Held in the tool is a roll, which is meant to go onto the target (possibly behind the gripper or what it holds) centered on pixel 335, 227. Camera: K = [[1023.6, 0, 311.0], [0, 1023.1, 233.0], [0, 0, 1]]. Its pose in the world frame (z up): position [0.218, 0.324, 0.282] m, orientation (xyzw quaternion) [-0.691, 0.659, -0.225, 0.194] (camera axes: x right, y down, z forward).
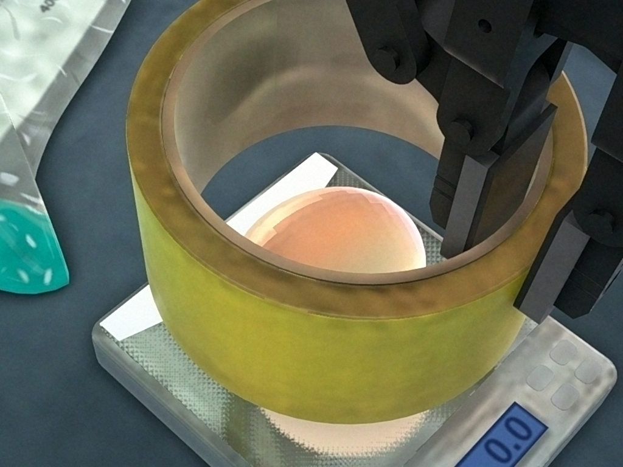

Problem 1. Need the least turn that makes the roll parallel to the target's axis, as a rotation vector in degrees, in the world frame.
[0, 1, 0]
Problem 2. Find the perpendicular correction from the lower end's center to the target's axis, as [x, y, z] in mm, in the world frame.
[6.2, 1.4, 0.0]
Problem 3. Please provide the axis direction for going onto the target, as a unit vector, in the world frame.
[0.00, 0.00, -1.00]
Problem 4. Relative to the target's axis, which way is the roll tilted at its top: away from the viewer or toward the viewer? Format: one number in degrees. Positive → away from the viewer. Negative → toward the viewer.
-1
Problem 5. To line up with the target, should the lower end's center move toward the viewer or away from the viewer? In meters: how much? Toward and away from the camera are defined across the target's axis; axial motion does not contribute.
0.0061 m away
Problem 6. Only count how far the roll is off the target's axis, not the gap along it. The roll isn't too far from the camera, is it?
No, it isn't.
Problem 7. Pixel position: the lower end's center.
(340, 244)
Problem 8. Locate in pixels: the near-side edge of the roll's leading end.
(317, 423)
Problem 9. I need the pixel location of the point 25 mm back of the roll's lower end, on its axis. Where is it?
(348, 188)
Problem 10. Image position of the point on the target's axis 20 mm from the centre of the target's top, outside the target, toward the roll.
(341, 181)
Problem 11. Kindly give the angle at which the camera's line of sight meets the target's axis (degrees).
35
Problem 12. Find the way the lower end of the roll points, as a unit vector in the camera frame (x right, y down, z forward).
[-0.05, 0.55, 0.83]
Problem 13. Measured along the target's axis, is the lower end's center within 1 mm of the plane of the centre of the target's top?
Yes
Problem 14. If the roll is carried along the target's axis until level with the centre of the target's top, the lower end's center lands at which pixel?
(340, 246)
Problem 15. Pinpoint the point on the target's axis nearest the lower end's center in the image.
(336, 224)
